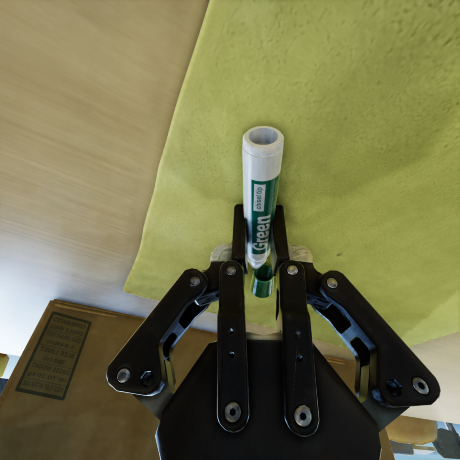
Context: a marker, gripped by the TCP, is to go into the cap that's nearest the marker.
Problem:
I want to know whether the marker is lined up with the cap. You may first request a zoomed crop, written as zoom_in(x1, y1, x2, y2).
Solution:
zoom_in(200, 190, 300, 290)
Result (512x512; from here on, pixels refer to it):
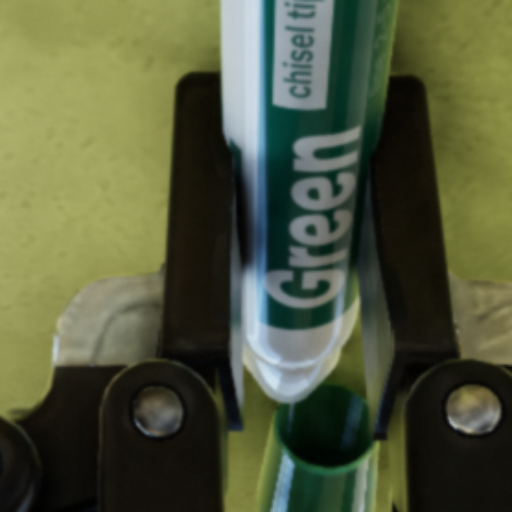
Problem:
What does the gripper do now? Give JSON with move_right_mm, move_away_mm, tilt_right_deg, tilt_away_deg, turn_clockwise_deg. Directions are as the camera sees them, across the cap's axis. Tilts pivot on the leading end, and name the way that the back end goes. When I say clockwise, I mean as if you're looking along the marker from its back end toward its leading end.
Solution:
{"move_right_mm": 6.4, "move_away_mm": -1.5, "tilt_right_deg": 1, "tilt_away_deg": 5, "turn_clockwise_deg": 0}
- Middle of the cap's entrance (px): [325, 424]
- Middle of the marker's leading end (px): [287, 379]
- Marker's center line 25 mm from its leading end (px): [292, 283]
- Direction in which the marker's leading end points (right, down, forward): [0.05, 0.61, 0.79]
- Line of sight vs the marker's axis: 30 degrees
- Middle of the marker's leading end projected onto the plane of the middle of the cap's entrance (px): [284, 410]
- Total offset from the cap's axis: 7 mm
